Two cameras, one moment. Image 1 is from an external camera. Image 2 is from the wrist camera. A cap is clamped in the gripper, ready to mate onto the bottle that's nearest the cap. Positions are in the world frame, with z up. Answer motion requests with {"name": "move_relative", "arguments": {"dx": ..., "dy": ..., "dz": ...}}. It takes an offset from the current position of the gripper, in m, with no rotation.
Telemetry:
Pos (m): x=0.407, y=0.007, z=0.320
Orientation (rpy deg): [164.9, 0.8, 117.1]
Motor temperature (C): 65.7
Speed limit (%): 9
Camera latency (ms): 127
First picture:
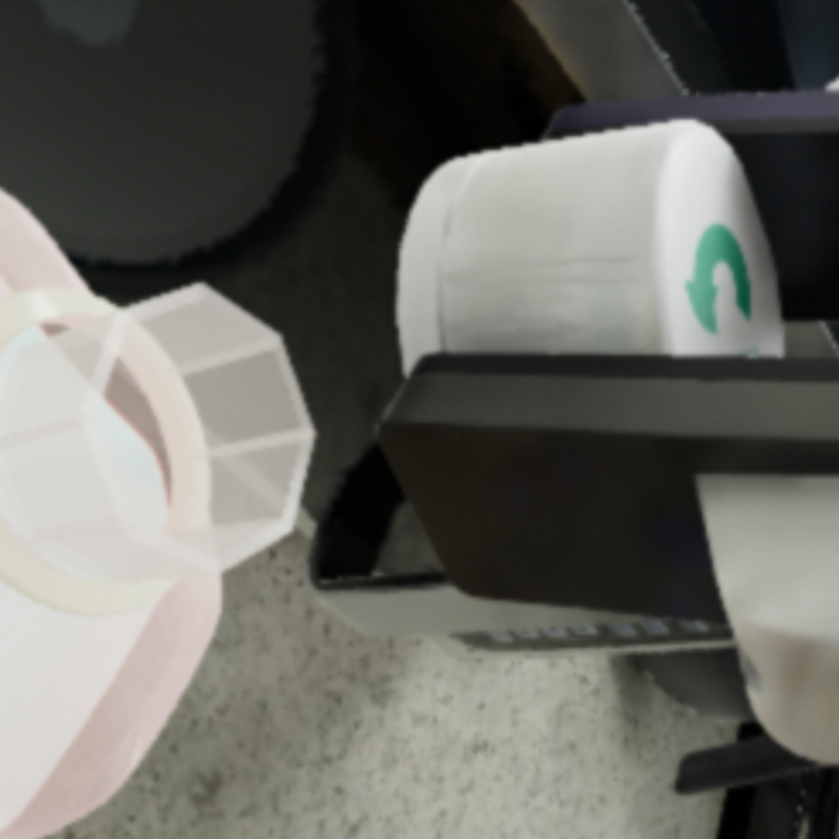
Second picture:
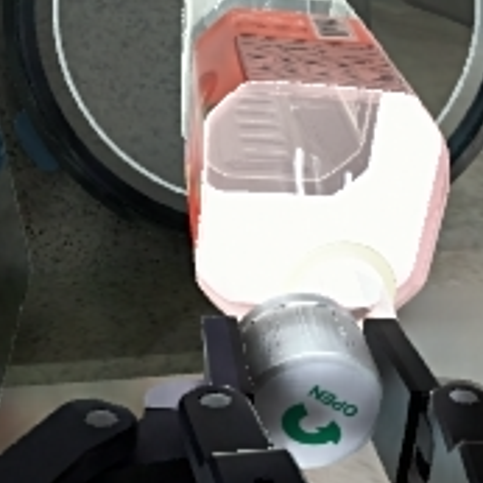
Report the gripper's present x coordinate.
0.407 m
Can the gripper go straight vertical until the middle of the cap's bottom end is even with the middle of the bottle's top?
{"name": "move_relative", "arguments": {"dx": 0.000, "dy": 0.000, "dz": -0.016}}
